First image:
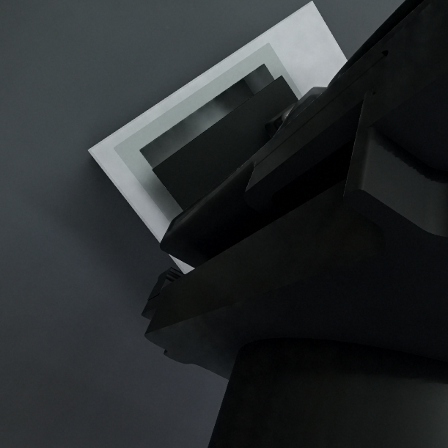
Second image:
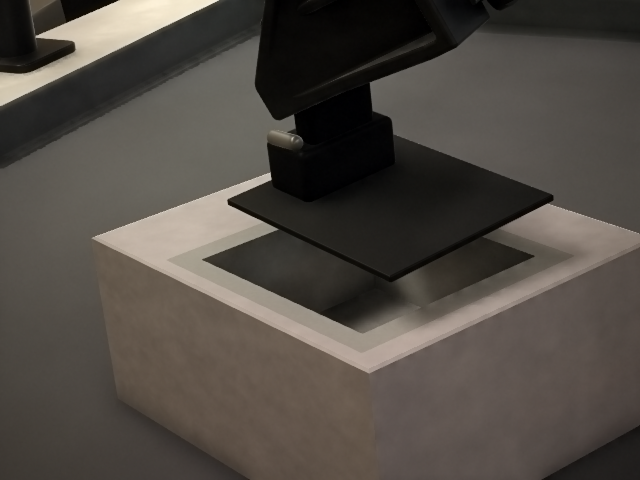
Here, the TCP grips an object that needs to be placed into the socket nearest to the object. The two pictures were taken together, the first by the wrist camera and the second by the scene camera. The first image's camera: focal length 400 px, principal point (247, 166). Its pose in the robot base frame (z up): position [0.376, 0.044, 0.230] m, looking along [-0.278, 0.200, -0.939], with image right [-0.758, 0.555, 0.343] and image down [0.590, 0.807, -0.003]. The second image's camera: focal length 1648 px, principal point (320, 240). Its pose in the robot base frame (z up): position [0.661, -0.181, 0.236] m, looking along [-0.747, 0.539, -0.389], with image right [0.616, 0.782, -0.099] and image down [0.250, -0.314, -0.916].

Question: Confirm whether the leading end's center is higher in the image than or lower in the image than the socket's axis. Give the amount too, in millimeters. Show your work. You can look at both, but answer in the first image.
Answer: Leading end at (258, 175), socket at (242, 158)
Gap along the axis ≈ 14.9 mm
Pushed straight in, it lands at (247, 175)
Its miss has a component of 16.4 px toward the bottom of the picture
Scale that way ≈ 2.09 px/mm
Offset = 16.4 / 2.09 = 7.8 mm
So: lower, 7.8 mm
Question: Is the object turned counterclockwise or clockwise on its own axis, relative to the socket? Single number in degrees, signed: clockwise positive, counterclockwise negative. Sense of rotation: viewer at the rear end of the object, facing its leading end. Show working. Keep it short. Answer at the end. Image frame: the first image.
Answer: Across its leading end, its midline runs from (219, 120) to (296, 228)
Matched to the socket, that would run from (219, 120) to (296, 228)
So it's rolled about 0°
So: 0
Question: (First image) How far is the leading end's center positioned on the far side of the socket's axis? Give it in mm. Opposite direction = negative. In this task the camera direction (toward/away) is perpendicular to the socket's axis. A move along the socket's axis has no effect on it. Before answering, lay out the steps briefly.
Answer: The first image: leading end at (258, 175), socket at (242, 158)
The second image: leading end at (387, 203), socket at (364, 257)
Let g be the gap along the axis, d the offset away from the first image's camera, and s the offset downward in the first image
s ≈ 7.8 mm
In the first image it looks 6.7 mm out along the axis: 0.33 g + 0.94 d - 0.06 s = 6.7
In the second image it looks 14.7 mm out along the axis: 0.92 g + 0.4 d + 0.01 s = 14.7
Solving: g = 14.8 mm, d = 2.4 mm
So: 2.4
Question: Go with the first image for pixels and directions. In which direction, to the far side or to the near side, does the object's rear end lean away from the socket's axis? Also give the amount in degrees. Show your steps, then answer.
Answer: Leading end at (258, 175)
10 mm back along its center line: (265, 175)
If it were straight, that would be at (267, 176)
The difference has a component of 1.7 px to the near side
At about 2.19 px/mm, that's 1.7 / 2.19 = 0.8 mm
Its rear end leans asin(0.8 / 10) = 5° that way, so its leading end points to the far side
So: near side, 5°
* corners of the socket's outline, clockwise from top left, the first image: (138, 150), (264, 63), (329, 166), (220, 258)
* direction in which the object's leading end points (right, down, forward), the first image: [-0.27, 0.01, 0.96]
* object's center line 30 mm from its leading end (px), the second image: (377, 104)
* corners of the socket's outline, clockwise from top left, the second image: (201, 259), (366, 195), (535, 256), (362, 333)
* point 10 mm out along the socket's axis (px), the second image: (361, 225)
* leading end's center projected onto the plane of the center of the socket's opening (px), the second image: (391, 251)
